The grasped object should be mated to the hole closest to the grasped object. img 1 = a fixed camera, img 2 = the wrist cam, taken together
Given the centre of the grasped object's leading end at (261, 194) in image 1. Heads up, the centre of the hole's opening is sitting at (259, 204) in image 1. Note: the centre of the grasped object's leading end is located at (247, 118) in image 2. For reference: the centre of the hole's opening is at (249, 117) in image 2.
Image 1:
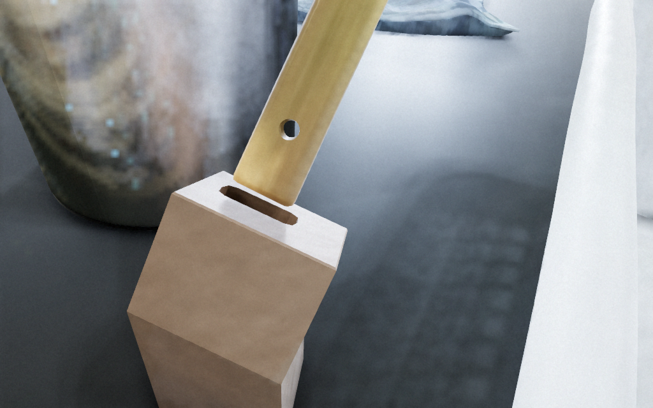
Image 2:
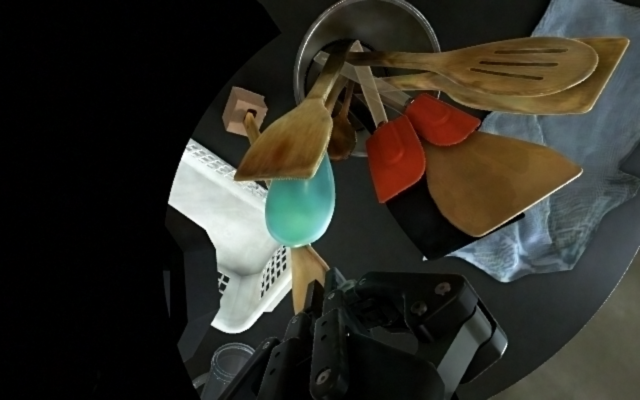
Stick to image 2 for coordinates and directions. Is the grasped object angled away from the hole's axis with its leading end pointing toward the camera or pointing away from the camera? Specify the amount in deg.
toward, 1.2°
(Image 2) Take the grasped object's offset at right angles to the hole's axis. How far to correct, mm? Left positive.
-2.9 mm
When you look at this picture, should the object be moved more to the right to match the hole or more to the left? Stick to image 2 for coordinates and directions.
right
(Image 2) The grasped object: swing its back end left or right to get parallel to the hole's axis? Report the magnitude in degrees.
right, 0.5°
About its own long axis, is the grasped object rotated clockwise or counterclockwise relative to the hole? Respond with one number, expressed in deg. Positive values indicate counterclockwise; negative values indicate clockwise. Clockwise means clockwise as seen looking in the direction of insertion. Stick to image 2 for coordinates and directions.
+0.8
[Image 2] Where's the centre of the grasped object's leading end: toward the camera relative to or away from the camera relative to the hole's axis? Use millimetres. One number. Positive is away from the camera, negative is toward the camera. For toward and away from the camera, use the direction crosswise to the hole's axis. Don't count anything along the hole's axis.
-2.5
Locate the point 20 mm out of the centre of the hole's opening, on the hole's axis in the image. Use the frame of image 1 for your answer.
(286, 141)
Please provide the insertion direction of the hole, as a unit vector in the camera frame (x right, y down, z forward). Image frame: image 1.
[-0.41, 0.88, 0.23]
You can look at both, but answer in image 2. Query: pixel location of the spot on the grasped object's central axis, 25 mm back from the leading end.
(251, 129)
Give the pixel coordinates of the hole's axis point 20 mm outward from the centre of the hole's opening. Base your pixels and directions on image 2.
(253, 125)
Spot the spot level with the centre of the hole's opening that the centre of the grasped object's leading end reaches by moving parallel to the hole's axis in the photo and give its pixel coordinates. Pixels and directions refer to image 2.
(246, 116)
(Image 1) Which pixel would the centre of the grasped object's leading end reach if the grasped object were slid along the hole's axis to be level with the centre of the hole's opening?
(256, 207)
